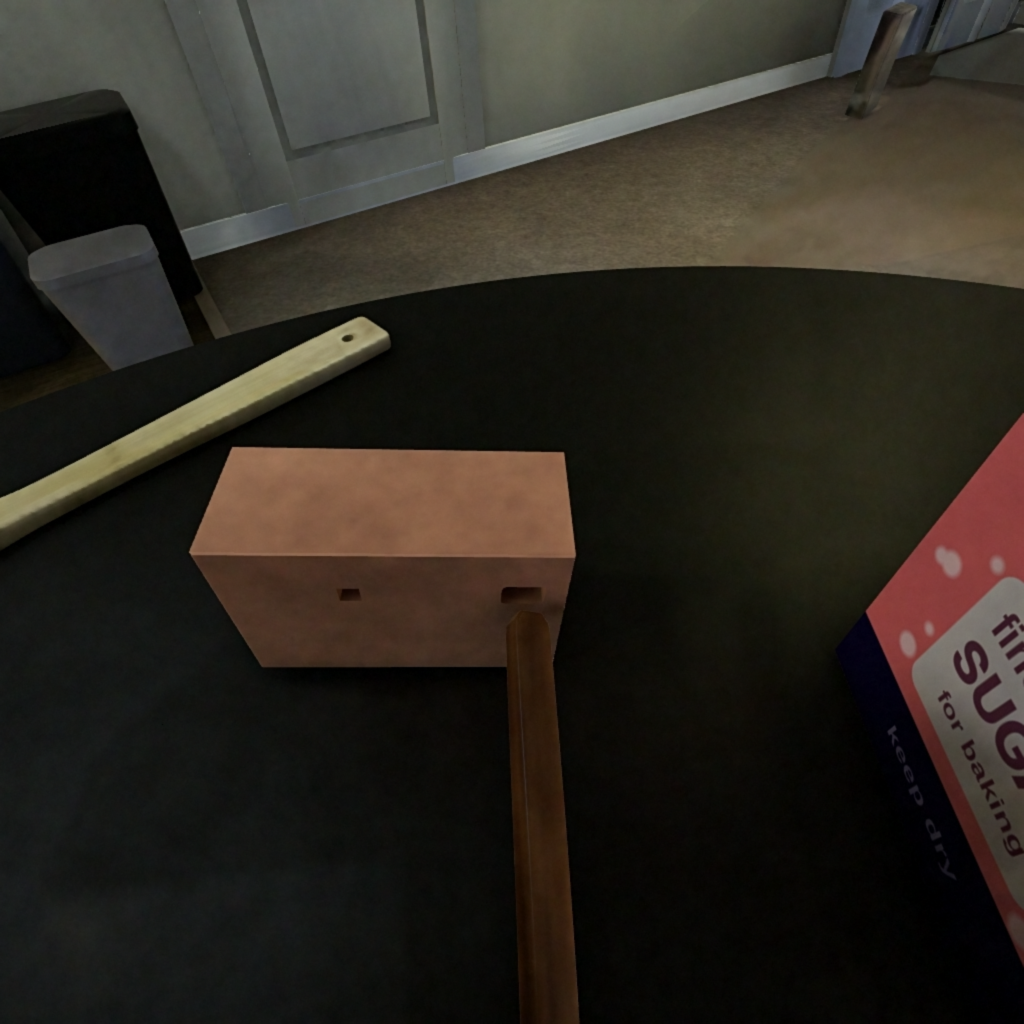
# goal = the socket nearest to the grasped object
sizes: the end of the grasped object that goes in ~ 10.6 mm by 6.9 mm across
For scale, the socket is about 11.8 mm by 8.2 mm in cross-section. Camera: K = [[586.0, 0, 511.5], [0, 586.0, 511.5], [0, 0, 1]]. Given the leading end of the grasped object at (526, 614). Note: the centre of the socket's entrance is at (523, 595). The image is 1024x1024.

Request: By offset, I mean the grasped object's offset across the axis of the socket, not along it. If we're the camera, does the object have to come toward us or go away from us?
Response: toward us
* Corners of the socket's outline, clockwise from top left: (501, 586), (546, 587), (544, 603), (500, 603)

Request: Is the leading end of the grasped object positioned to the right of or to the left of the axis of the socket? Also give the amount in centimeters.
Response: 0.1 cm right

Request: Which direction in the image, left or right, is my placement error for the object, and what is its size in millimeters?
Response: Right, 1 mm

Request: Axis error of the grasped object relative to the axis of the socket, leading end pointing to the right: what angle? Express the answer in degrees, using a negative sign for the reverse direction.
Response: 0

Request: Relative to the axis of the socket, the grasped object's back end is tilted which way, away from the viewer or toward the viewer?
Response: Away

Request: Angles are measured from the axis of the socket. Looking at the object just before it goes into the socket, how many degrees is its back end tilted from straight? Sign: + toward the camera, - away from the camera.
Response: -5°
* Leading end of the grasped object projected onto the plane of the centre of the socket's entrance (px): (526, 602)
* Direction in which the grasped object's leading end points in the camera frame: [-0.03, -0.82, 0.57]
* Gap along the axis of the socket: 0.4 cm

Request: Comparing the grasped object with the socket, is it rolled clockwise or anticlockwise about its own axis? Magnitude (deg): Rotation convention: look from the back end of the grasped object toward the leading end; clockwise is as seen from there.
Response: 22 deg clockwise

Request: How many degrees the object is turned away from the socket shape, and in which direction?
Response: 22° clockwise
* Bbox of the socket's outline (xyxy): [500, 586, 546, 603]
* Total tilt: 5 deg
